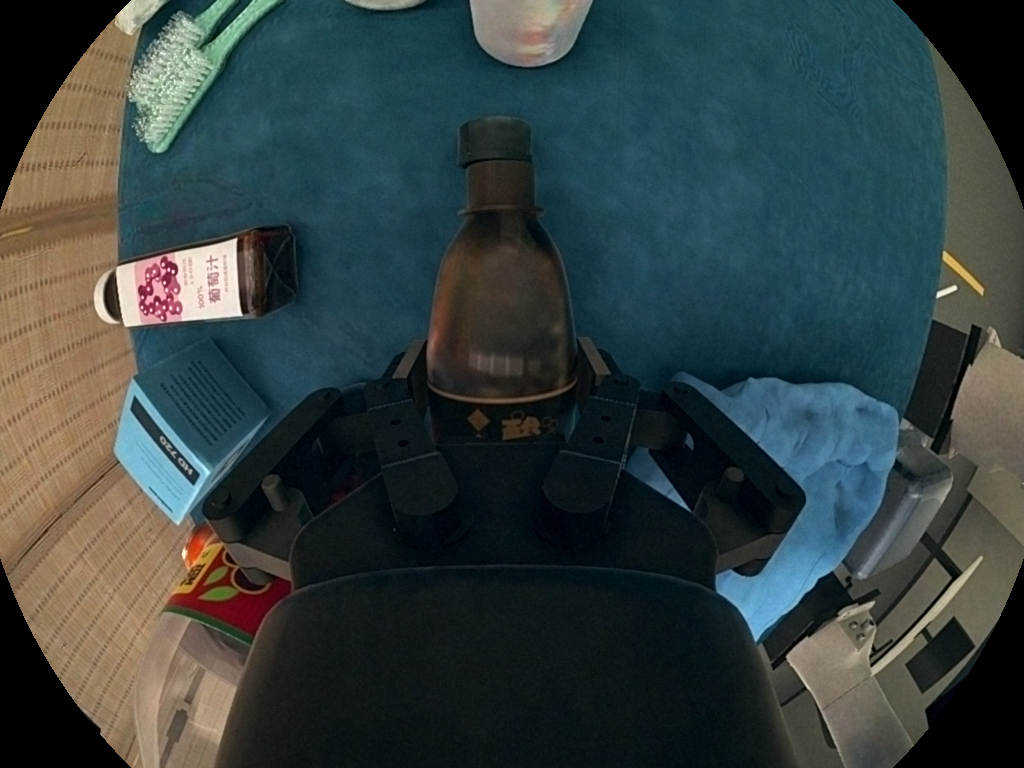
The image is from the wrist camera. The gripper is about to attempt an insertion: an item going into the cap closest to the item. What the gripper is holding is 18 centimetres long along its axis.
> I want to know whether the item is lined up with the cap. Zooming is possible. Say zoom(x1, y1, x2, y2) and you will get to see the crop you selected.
zoom(320, 30, 710, 420)
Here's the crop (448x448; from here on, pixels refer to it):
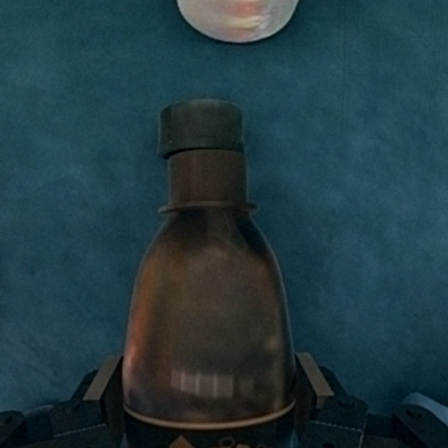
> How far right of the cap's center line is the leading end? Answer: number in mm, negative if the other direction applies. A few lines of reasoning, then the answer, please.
Leading end at (207, 158), cap at (201, 155)
Gap along the axis ≈ 4.9 mm
Pushed straight in, it lands at (207, 144)
Its miss has a component of 6.5 px right
Scale that way ≈ 2.94 px/mm
Offset = 6.5 / 2.94 = 2.2 mm
=> 2.2
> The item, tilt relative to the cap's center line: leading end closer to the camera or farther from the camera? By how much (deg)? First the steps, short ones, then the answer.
If it were straight, the item would be seen about 80° from end-on
It's seen about 76° from end-on
Its rear end leans 80 - 76 = 4° closer to the camera, so its leading end points farther from the camera
=> farther, 4°
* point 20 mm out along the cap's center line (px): (201, 207)
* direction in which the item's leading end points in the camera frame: [-0.01, -0.95, -0.32]
